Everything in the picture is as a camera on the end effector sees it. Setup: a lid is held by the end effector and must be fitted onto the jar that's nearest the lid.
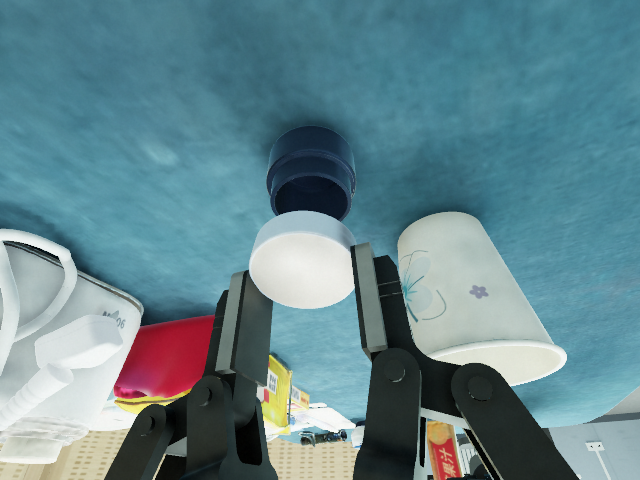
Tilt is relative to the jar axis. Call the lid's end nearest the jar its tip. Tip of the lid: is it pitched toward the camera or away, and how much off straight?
Away, 10°
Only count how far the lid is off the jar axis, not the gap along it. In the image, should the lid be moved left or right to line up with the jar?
Right
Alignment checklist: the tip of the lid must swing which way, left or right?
left
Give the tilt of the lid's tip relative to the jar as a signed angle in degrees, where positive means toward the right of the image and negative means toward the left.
+3°
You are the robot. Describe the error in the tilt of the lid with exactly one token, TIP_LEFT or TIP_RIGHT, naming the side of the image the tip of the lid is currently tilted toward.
TIP_RIGHT
